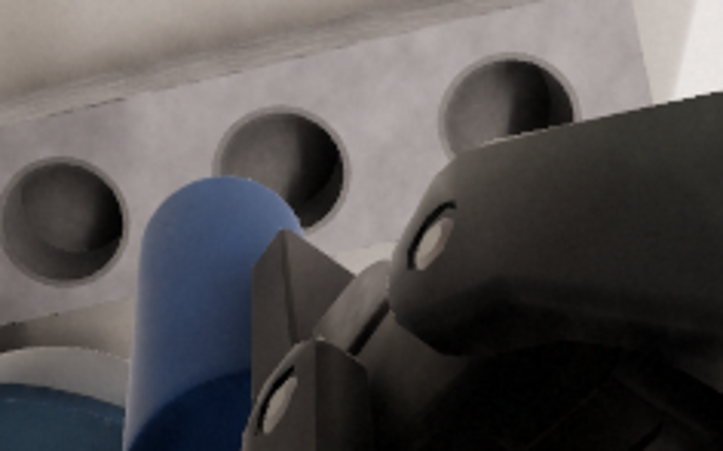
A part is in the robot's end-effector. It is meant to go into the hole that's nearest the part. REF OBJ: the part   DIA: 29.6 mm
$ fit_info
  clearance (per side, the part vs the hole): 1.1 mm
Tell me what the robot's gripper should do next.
Swing the part's rear end 6° left, pivoting on its leading end. Move the part 12 mm right and 8 mm to the far side. Then slide it straight in.
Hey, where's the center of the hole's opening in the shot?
(281, 173)
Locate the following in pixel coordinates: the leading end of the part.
(222, 255)
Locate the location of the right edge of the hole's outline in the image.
(343, 174)
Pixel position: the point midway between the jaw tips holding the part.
(258, 399)
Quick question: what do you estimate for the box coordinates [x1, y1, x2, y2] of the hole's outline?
[219, 112, 343, 233]
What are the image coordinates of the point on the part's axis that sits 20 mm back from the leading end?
(230, 311)
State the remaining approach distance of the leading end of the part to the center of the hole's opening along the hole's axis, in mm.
66 mm
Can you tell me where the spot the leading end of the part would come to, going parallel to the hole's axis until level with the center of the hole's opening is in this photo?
(233, 143)
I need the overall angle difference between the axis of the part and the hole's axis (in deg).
6
